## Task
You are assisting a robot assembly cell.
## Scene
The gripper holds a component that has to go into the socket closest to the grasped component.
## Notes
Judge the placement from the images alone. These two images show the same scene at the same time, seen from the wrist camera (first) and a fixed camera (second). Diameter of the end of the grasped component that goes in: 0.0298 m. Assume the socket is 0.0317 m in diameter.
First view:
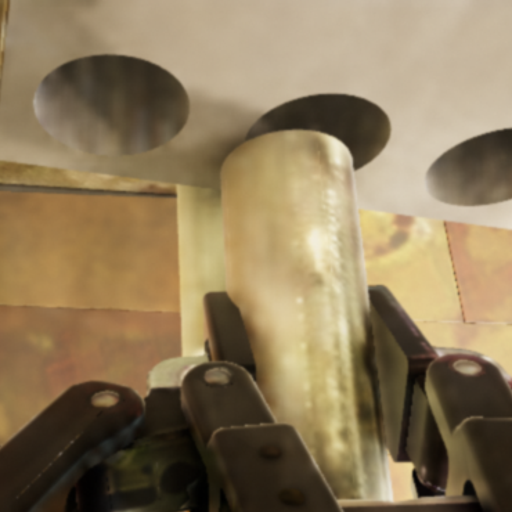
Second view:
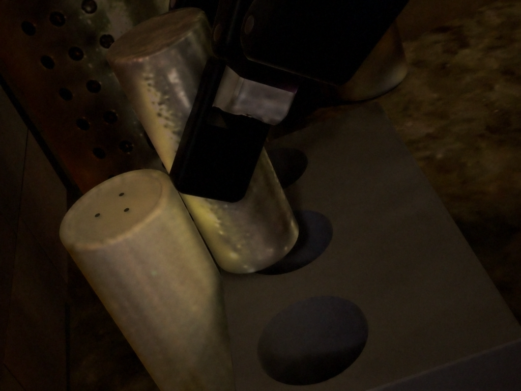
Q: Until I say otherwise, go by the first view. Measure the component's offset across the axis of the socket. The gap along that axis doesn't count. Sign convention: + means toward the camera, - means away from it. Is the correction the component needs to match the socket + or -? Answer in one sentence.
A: The correction is +.
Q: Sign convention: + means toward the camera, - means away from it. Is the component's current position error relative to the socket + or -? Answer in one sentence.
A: The error is -.
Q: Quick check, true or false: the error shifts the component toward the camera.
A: False
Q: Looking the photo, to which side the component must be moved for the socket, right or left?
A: Right
